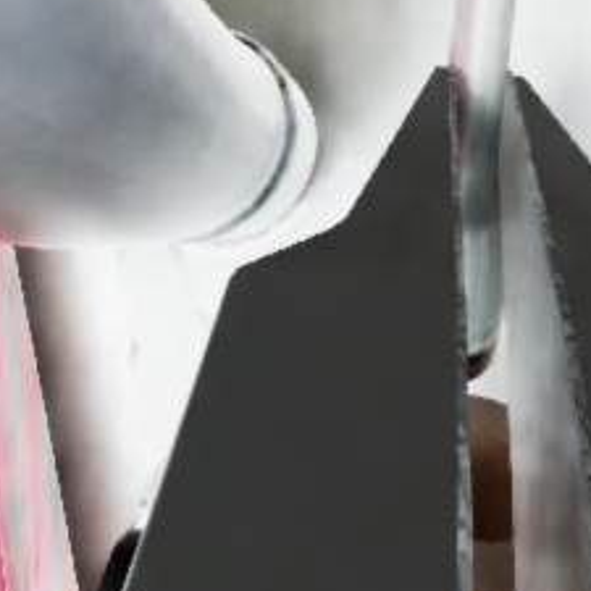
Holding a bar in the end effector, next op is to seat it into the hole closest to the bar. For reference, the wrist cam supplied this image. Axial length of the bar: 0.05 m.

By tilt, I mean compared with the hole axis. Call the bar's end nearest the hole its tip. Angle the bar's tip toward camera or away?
toward
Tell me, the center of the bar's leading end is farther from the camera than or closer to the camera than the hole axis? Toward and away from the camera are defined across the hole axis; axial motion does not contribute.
farther
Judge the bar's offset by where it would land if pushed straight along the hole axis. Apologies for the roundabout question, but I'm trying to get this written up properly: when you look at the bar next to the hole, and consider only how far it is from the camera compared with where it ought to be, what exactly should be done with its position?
Move it closer to the camera
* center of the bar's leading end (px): (447, 349)
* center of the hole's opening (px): (475, 480)
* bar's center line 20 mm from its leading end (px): (472, 160)
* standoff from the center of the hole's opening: 3.7 mm
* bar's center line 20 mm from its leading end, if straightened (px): (474, 153)
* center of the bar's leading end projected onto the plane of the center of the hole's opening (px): (442, 385)
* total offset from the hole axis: 10.6 mm
